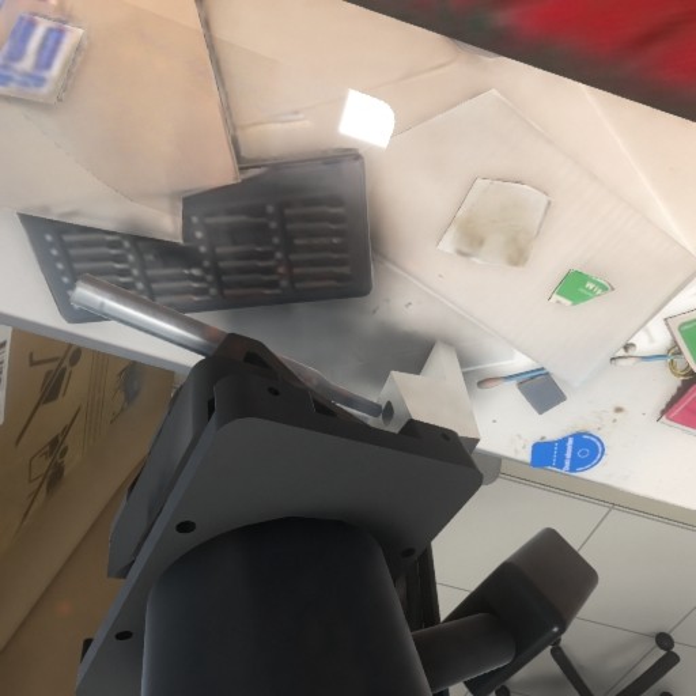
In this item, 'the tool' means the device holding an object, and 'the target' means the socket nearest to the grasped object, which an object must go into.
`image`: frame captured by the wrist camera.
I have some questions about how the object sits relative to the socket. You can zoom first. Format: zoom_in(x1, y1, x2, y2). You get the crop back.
zoom_in(290, 340, 430, 480)
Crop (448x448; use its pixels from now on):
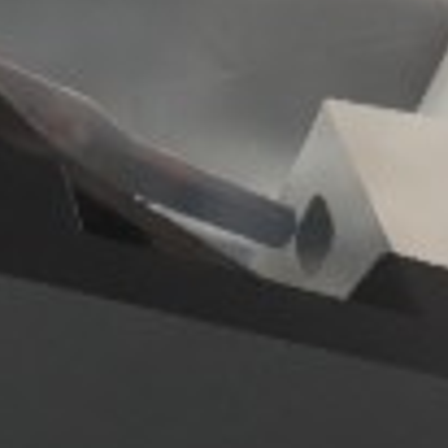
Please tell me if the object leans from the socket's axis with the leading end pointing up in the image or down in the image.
down
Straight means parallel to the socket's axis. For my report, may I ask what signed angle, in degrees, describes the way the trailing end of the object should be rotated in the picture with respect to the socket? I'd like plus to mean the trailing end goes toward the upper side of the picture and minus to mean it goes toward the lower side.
-13°
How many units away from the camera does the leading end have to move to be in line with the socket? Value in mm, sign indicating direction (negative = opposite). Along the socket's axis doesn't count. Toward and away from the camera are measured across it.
-1.6
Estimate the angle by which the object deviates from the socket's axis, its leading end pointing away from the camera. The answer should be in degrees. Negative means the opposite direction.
-1
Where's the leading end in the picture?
[290, 231]
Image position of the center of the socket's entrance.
[314, 236]
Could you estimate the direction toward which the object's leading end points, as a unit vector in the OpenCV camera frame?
[0.87, 0.39, 0.31]
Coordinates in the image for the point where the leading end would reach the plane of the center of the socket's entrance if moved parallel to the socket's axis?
[309, 234]
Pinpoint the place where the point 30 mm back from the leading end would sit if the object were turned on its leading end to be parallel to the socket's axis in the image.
[82, 201]
